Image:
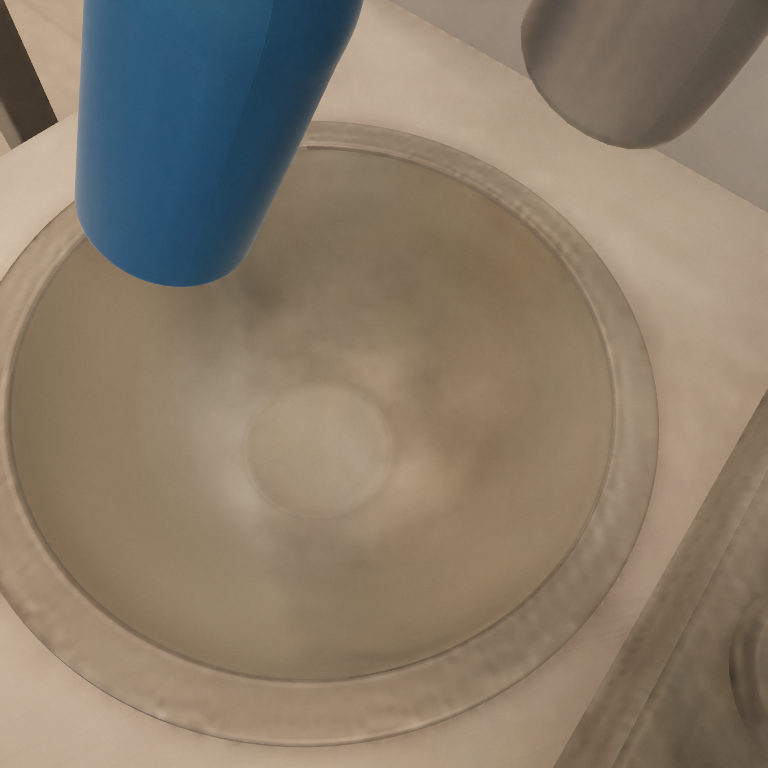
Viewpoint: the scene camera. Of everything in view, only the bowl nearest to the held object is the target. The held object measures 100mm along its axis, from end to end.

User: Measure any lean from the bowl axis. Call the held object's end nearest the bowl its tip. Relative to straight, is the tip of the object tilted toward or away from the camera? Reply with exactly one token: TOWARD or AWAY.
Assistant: AWAY
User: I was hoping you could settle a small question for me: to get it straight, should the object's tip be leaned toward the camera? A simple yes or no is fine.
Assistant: Yes
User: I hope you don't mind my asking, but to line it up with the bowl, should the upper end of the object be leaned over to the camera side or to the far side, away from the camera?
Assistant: Far side
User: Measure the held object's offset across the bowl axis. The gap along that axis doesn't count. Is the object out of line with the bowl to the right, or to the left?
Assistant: left
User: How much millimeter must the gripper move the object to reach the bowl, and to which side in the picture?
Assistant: 27 mm to the right
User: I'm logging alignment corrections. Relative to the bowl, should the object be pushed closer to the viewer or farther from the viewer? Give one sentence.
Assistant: It should be pushed closer to the viewer.
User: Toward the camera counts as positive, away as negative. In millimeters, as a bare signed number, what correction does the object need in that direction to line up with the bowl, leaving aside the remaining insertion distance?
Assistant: 12
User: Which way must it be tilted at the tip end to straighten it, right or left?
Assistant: right
